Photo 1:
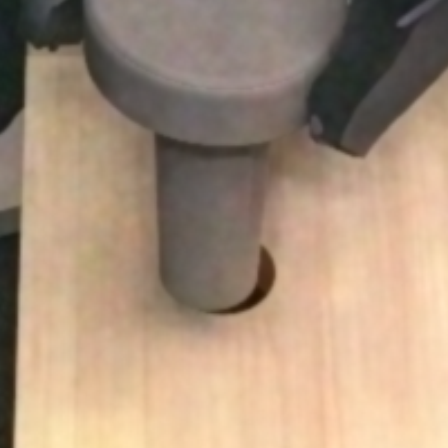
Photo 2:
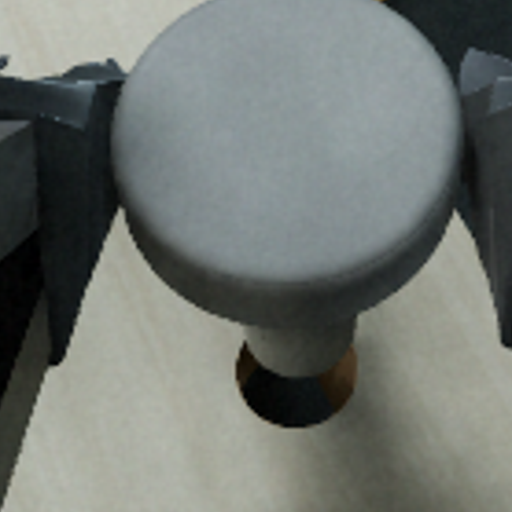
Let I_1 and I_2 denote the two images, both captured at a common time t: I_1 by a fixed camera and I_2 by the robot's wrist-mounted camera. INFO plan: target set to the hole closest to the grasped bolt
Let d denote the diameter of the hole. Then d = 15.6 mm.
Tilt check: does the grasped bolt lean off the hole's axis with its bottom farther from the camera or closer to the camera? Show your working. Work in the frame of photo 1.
If it were straight, the grasped bolt would be seen about 36° from end-on
It's seen about 40° from end-on
Its back end leans 40 - 36 = 4° farther from the camera, so its bottom points closer to the camera
Final answer: closer
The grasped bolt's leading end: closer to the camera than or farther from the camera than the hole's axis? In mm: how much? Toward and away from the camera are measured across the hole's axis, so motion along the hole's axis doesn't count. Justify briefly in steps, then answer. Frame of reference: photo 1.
Photo 1: bottom at (208, 274), hole at (223, 272)
Photo 2: bottom at (300, 323), hole at (297, 368)
Let g be the gap along the axis, d the offset away from photo 1's camera, and s the offset to the right in photo 1
s ≈ -2.2 mm
In photo 1 it looks -0.3 mm out along the axis: 0.59 g + 0.81 d = -0.3
In photo 2 it looks 5.6 mm out along the axis: 0.4 g - 0.81 d - 0.42 s = 5.6
Solving: g = 4.4 mm, d = -3.6 mm
Final answer: closer, 3.6 mm
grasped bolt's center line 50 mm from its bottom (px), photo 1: (217, 23)
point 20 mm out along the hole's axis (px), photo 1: (218, 189)
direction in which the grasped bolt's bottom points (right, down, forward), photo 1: [-0.17, 0.55, 0.82]
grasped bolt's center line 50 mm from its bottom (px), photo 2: (290, 143)
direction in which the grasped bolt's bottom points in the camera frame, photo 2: [-0.05, 0.58, 0.81]
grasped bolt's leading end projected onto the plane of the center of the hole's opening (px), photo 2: (299, 338)
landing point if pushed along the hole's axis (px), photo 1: (209, 292)
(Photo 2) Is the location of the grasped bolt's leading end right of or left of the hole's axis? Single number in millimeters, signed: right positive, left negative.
+0.3
